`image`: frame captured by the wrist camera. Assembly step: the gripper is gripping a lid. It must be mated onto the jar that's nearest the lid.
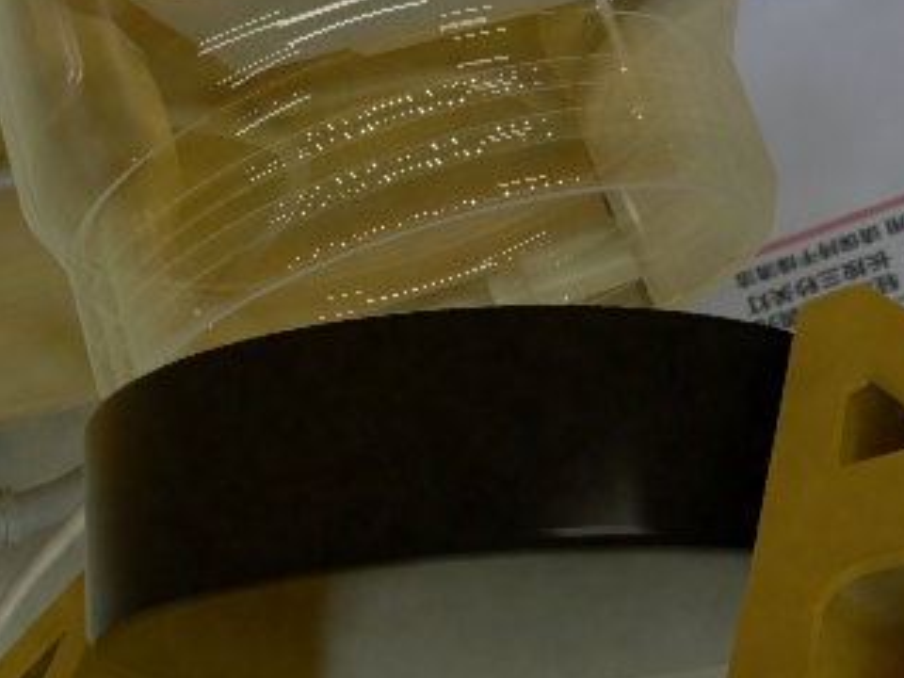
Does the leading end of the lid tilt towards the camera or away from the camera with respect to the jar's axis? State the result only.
Away
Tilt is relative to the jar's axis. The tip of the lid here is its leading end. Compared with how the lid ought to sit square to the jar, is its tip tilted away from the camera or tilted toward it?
Away from the camera
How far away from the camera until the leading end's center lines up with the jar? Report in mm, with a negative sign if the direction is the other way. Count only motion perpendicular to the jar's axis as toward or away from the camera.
0.1
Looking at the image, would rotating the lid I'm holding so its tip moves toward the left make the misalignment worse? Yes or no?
No
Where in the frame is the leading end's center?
(477, 422)
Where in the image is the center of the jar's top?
(448, 329)
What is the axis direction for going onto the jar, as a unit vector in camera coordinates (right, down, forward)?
[-0.28, -0.92, 0.29]
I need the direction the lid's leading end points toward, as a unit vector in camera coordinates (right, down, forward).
[-0.06, -0.94, 0.34]
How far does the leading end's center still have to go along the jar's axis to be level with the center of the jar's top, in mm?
6.5 mm
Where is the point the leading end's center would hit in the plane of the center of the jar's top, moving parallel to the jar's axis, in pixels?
(447, 328)
